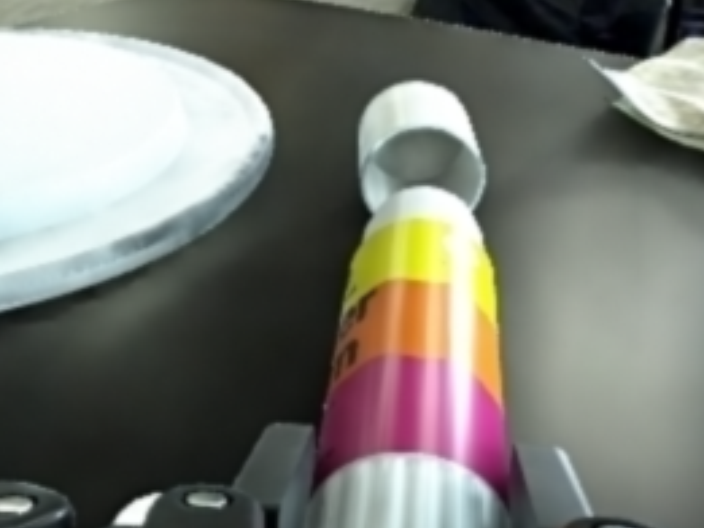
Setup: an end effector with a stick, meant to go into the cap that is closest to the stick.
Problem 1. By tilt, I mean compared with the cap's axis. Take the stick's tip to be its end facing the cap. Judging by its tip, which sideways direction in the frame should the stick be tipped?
Left
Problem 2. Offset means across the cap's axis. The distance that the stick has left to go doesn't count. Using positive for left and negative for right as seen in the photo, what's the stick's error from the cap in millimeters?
+2.0 mm
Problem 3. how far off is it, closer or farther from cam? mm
farther, 1.3 mm
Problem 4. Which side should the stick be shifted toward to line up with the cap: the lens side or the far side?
the lens side
